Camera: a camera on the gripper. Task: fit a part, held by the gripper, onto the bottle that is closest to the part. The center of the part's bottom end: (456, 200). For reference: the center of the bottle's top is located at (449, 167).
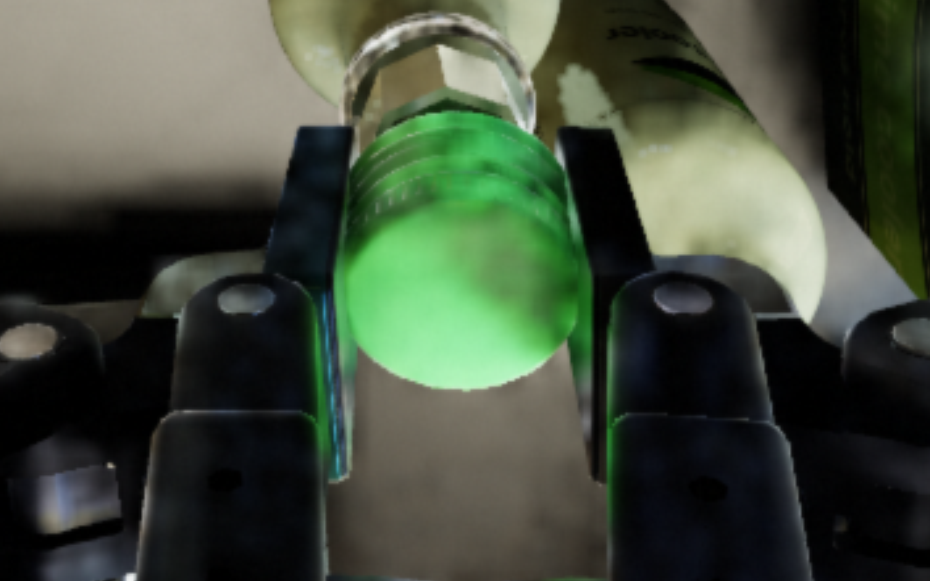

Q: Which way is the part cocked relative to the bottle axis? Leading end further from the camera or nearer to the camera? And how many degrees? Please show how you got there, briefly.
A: If it were straight, the part would be seen about 27° from end-on
It's seen about 36° from end-on
Its back end leans 36 - 27 = 9° further from the camera, so its leading end points nearer to the camera
Answer: 9° nearer

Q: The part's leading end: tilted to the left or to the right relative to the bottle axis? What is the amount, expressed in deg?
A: 6° right

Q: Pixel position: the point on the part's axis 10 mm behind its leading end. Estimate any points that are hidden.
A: (457, 257)

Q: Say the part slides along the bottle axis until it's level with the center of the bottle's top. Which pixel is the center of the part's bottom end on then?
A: (451, 172)

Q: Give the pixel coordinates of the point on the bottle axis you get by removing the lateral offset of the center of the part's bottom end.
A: (454, 195)

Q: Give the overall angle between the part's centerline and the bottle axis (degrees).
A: 11
